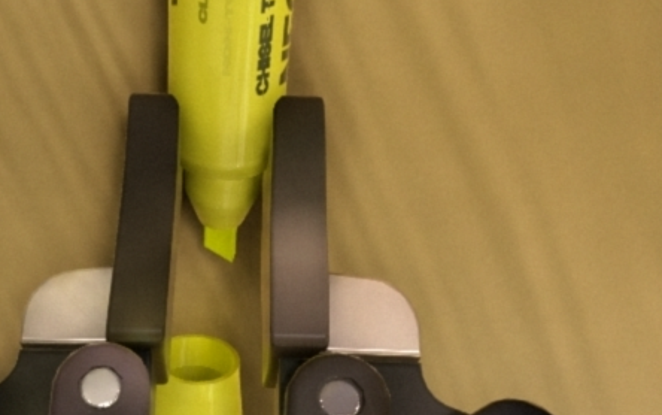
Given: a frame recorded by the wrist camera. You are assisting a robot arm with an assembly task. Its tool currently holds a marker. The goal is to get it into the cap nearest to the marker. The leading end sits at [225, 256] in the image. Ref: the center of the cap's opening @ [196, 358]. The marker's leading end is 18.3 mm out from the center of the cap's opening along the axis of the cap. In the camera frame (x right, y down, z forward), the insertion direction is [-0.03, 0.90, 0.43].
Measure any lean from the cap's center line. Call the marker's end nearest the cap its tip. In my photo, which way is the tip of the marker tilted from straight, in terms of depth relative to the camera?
Away from the camera
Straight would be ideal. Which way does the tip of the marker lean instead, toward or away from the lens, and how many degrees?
Away from the lens, 10.2°
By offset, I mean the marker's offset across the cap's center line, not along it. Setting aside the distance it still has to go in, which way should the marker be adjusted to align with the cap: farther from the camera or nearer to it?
Nearer
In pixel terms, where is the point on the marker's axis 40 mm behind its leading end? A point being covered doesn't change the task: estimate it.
[236, 29]
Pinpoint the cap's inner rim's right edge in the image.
[234, 360]
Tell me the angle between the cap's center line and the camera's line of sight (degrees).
55.3 degrees
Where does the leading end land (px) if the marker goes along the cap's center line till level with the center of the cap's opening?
[219, 349]
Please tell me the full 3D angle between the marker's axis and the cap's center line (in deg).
10.2 degrees
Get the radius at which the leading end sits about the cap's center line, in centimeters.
0.49 cm
